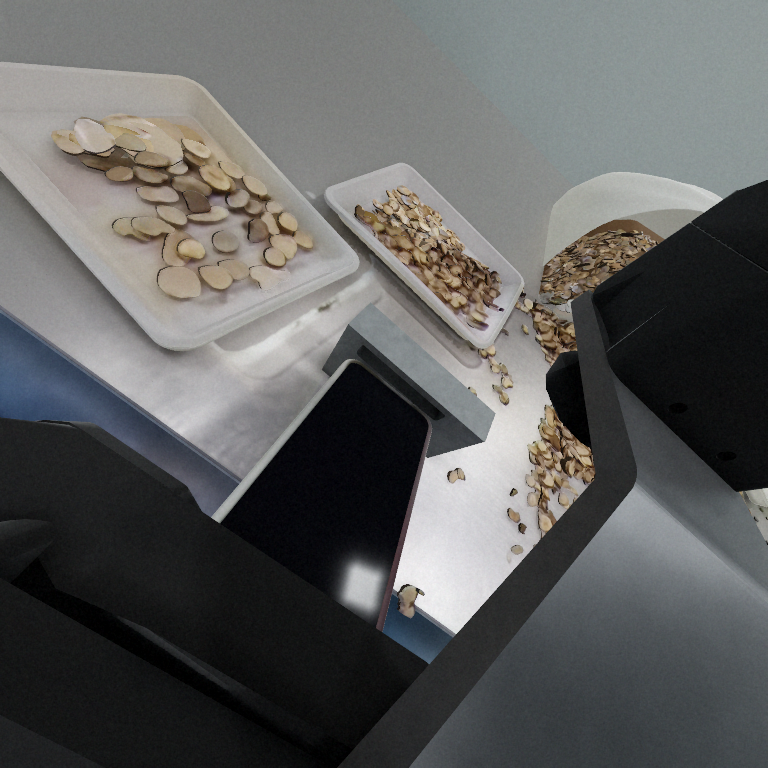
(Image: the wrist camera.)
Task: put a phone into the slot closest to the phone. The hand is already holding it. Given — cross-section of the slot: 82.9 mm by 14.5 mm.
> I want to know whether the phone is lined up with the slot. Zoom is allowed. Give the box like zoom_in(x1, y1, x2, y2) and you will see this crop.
zoom_in(120, 230, 520, 630)
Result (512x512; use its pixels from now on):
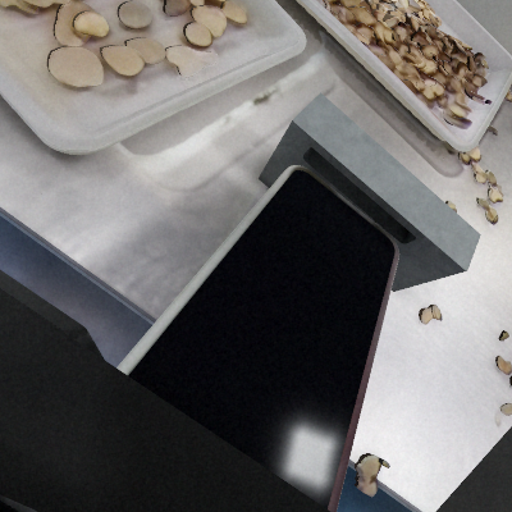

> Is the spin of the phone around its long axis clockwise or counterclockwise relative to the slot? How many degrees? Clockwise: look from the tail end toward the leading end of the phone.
0°

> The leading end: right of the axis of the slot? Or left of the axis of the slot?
left

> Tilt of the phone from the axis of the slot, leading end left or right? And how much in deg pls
left, 6°

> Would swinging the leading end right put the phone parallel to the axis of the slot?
yes

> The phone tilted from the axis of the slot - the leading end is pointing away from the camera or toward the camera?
away

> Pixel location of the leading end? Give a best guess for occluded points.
[346, 206]

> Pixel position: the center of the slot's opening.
[359, 197]

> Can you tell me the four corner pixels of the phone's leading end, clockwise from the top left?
[304, 163], [396, 238], [384, 247], [295, 175]

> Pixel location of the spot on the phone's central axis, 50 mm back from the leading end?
[315, 267]

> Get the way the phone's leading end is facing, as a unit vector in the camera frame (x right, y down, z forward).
[0.30, -0.55, 0.78]

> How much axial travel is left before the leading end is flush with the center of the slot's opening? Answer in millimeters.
10.8 mm

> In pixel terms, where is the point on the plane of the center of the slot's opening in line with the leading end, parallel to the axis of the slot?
[354, 194]

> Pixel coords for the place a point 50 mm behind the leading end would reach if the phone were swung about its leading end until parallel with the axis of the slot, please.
[298, 275]
